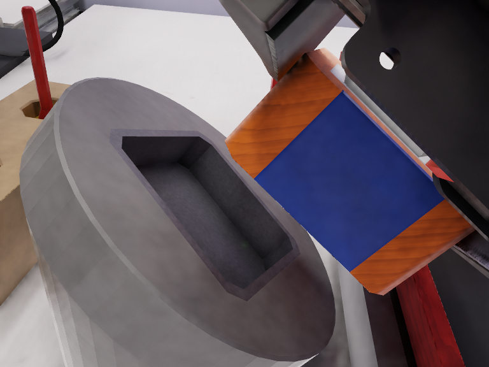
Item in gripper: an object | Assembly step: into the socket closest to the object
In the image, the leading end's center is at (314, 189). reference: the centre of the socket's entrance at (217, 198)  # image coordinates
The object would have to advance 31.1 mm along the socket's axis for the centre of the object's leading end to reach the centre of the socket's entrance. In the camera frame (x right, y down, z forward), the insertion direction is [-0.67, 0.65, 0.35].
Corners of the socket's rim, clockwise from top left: (112, 136), (204, 136), (296, 246), (236, 294)
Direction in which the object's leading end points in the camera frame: [-0.65, 0.65, 0.40]
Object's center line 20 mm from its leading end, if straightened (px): (360, 148)
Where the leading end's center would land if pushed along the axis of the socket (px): (250, 246)
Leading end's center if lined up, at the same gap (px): (275, 141)

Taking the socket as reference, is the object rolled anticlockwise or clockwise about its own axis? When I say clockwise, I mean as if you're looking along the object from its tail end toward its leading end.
Anticlockwise

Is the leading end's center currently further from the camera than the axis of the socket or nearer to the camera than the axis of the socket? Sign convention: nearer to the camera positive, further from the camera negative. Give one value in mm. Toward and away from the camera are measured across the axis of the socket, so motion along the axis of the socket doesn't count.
6.6

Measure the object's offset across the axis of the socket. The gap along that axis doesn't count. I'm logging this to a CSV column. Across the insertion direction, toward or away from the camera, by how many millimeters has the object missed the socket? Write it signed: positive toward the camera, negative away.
6.6

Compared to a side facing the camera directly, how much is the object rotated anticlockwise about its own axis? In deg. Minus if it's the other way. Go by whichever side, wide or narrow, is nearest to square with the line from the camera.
9

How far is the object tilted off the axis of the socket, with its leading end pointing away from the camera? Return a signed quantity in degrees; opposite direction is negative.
3

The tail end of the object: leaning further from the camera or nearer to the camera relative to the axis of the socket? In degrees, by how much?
3° nearer
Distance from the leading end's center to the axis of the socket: 21.8 mm
